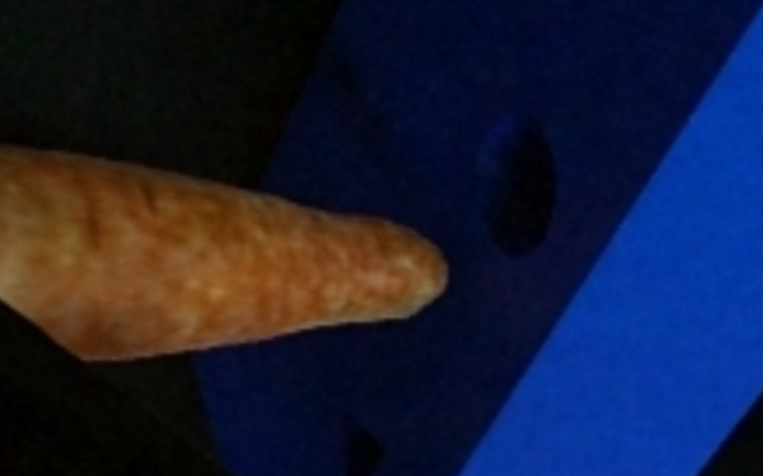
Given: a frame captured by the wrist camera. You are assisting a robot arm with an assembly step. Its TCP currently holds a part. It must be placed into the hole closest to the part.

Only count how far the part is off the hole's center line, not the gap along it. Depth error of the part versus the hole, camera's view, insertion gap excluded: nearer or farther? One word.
farther
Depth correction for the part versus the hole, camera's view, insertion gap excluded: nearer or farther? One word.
nearer
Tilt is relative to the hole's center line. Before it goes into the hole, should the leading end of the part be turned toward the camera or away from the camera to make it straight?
toward
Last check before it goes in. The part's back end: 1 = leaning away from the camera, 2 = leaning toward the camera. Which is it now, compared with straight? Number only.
2
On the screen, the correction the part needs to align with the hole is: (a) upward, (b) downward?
(a) upward
